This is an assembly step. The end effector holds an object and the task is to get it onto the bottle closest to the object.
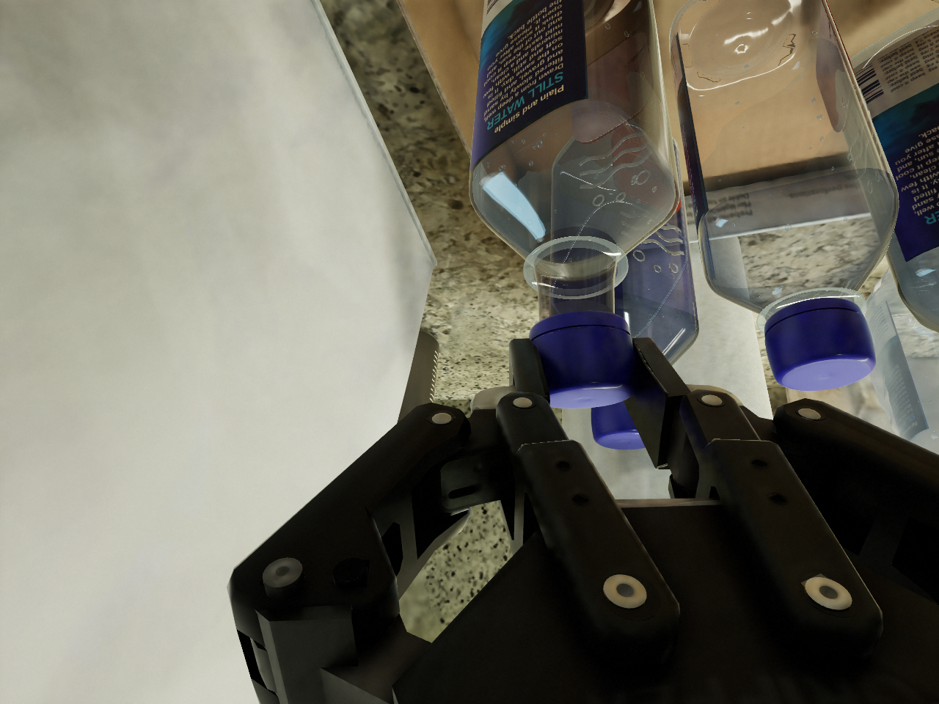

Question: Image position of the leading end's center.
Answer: (577, 328)
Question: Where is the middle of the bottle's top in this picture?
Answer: (576, 319)
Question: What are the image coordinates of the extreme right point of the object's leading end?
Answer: (627, 323)
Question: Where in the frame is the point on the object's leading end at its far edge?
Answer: (577, 343)
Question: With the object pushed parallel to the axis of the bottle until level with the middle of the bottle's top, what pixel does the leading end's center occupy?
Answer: (577, 315)
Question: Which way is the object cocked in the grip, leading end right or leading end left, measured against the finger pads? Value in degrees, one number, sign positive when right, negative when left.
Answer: -0.9
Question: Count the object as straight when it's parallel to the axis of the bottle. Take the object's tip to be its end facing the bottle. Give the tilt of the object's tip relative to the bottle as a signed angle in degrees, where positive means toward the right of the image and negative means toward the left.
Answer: -3.2°
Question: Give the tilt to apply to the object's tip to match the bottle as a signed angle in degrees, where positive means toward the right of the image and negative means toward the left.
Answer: +3.2°
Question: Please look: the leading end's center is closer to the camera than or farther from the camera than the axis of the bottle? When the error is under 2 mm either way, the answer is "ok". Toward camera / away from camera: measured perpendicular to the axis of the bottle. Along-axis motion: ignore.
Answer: Closer
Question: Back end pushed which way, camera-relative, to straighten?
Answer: Toward the camera.
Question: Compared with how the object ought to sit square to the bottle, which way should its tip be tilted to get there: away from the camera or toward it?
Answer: Away from the camera
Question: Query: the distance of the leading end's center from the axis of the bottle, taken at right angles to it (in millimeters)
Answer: 2.7
